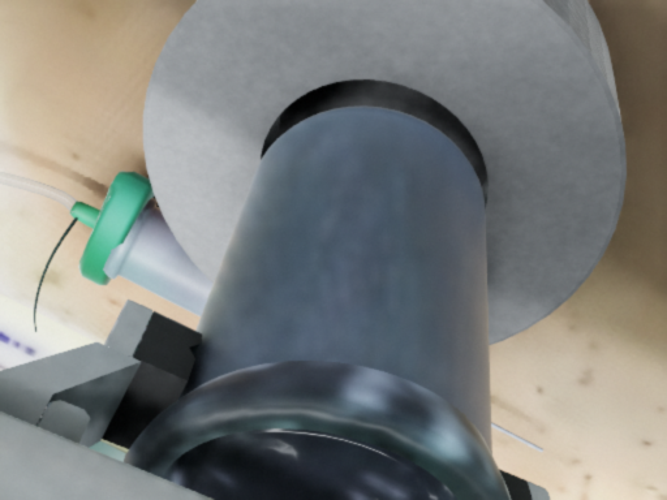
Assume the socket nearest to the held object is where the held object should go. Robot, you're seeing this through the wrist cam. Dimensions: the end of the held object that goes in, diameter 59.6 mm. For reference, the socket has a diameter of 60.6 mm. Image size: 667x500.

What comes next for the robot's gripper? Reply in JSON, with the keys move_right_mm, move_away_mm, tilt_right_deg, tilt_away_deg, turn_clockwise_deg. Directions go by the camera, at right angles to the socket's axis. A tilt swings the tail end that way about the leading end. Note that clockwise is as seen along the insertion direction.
{"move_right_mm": -0.4, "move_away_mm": -1.5, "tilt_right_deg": -4, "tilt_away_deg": 0, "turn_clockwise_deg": 0}
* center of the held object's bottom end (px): [367, 203]
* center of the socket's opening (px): [371, 186]
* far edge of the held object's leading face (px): [342, 284]
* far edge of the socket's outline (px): [345, 270]
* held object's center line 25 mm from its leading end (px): [357, 264]
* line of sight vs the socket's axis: 33.7°
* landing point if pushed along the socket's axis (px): [371, 191]
